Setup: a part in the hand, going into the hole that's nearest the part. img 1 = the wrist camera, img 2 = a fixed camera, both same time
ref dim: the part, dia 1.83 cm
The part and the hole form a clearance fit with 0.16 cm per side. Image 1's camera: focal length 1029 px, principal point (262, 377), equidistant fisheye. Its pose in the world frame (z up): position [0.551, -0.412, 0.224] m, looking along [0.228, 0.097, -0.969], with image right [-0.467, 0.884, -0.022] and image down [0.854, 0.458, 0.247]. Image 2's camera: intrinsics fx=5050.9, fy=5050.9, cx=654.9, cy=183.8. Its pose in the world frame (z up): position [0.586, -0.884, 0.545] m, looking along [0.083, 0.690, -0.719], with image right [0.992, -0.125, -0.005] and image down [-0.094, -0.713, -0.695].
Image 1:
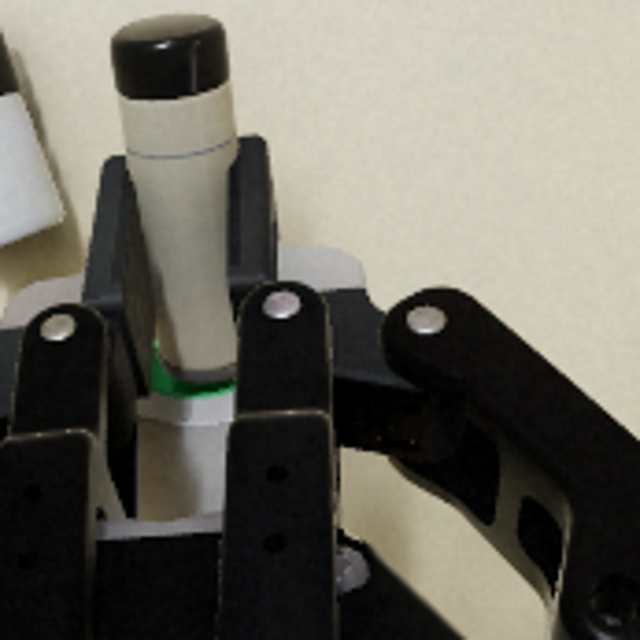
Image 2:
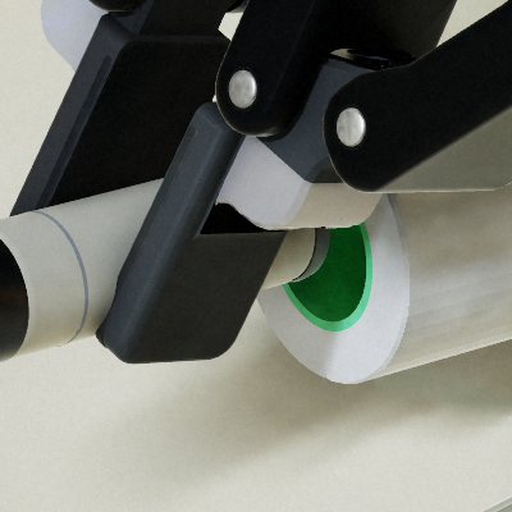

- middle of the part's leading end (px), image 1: (210, 355)
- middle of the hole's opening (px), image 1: (198, 363)
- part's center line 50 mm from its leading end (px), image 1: (174, 88)
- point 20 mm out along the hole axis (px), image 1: (190, 265)
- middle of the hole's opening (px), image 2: (319, 245)
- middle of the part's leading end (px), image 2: (289, 214)
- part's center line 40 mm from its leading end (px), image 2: (55, 275)
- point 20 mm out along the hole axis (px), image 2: (200, 276)
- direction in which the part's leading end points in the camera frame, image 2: [0.72, -0.20, 0.66]
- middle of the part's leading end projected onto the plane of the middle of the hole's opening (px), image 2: (314, 207)
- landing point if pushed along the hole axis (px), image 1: (211, 375)
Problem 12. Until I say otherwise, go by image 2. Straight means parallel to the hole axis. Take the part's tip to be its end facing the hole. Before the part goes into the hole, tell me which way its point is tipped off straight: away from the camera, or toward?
Away
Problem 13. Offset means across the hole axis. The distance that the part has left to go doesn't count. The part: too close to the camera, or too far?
Too close
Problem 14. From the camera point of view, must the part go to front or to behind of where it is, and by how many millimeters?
To behind, 1.3 mm
